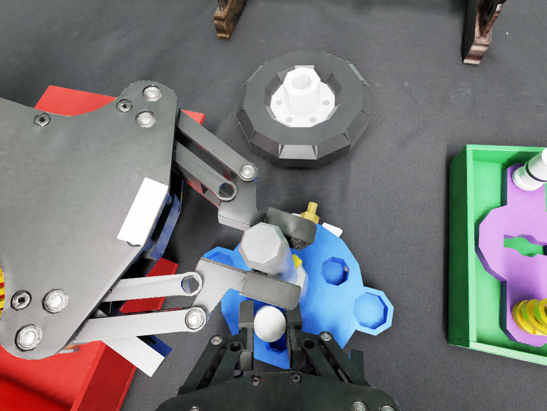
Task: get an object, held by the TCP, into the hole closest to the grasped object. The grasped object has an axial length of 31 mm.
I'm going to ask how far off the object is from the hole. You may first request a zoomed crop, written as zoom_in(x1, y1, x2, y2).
zoom_in(200, 260, 320, 380)
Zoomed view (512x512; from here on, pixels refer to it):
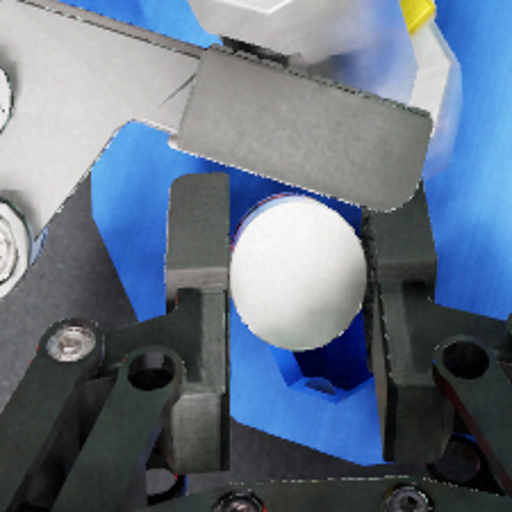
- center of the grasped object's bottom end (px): [288, 255]
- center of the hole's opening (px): [329, 330]
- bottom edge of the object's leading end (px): [288, 319]
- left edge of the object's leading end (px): [229, 256]
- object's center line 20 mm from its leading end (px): [294, 266]
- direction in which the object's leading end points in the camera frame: [-0.06, 0.29, 0.96]
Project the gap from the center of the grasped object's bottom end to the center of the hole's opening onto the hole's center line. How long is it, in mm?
Can't tell exactly from nearly end-on: probably 0 to 15 mm. A look from the side would settle it.
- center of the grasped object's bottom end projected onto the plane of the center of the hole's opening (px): [293, 255]
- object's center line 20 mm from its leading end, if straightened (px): [268, 255]
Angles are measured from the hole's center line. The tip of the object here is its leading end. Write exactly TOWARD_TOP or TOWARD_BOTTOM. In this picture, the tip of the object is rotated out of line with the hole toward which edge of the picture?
TOWARD_TOP
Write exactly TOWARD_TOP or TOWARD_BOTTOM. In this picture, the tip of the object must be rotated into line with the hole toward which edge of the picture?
TOWARD_BOTTOM
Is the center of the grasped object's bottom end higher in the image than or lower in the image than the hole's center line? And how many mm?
10.8 mm higher
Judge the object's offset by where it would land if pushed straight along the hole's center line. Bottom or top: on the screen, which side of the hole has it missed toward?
top
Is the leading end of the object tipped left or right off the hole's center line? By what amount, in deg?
10° left
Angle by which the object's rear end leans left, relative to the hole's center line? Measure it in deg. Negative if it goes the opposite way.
-10
